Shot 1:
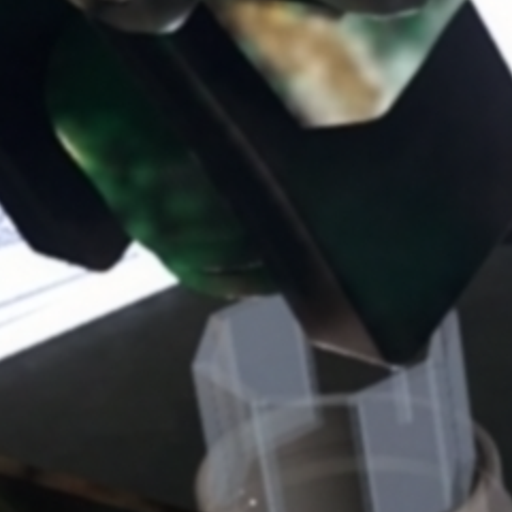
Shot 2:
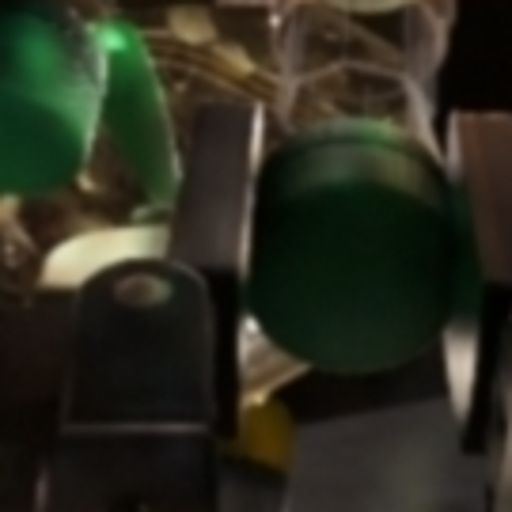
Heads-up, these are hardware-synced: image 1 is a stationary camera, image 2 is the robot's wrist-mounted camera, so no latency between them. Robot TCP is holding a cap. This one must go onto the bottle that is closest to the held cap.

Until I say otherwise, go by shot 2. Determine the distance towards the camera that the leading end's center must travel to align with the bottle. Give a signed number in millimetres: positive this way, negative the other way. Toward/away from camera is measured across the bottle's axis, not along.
0
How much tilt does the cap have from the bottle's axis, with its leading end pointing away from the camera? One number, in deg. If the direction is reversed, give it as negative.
25.3
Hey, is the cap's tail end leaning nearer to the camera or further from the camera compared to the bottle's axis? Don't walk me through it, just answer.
Nearer
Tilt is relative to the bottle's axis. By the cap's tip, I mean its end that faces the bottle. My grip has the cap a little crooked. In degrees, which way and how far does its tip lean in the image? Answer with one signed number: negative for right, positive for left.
2.2°
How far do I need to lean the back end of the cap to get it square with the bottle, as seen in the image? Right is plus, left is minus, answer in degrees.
-2.2°
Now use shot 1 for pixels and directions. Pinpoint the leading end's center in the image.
(294, 169)
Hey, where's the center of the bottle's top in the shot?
(325, 338)
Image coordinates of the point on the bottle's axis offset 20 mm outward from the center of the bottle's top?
(289, 115)
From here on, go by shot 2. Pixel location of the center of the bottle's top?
(353, 114)
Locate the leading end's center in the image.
(349, 209)
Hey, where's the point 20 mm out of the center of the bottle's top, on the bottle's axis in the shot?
(345, 241)
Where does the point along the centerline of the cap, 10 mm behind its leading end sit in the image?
(350, 251)
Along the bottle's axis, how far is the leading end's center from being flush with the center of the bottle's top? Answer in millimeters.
15 mm
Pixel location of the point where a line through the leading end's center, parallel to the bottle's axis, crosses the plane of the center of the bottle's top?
(355, 114)
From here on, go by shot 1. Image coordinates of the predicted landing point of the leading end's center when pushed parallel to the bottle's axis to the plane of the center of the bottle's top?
(321, 337)
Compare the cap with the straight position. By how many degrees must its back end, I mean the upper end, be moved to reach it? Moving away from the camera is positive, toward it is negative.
+17.3°
